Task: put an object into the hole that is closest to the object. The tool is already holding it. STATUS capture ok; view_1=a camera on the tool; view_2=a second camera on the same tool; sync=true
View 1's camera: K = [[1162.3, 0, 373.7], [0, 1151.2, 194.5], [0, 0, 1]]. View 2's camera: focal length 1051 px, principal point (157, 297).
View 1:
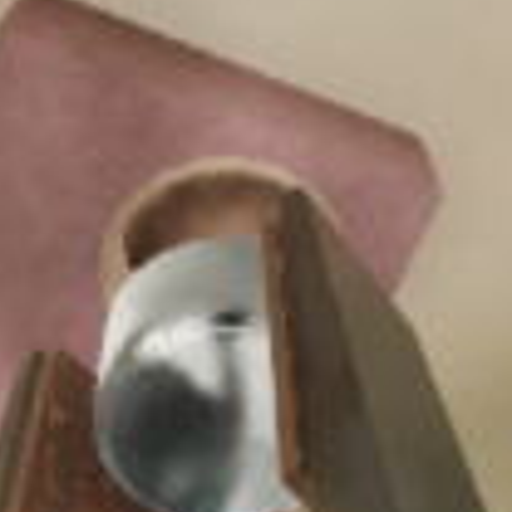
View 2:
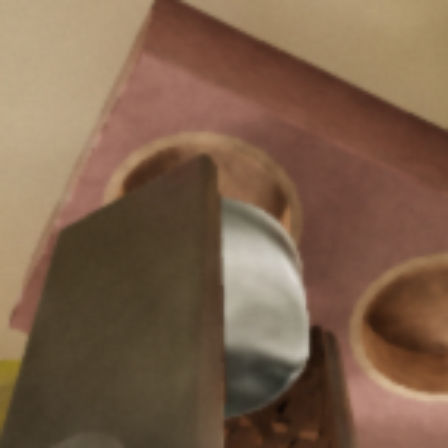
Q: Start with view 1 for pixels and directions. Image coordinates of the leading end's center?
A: (224, 339)
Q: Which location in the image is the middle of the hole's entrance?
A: (226, 271)
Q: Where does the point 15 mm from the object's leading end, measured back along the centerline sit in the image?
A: (225, 408)
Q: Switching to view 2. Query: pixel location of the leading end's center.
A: (207, 275)
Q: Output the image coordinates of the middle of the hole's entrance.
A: (201, 221)
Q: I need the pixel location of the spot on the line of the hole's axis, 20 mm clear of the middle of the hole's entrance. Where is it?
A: (192, 288)
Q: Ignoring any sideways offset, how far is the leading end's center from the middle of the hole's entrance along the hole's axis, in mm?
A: 16 mm
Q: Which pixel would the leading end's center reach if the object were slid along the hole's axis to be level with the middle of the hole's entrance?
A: (213, 223)
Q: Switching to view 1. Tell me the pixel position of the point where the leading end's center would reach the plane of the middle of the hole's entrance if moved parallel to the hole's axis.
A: (225, 286)
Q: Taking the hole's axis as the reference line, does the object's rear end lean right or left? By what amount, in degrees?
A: 0.8° right
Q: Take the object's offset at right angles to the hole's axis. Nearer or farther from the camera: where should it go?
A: nearer
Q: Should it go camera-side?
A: Yes.
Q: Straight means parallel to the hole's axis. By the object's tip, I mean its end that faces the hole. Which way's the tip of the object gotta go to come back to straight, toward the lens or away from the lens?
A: Away
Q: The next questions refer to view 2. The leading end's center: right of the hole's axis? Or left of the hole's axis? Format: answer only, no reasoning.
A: Right
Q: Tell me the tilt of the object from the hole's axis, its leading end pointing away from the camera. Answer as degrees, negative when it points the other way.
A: 0.9
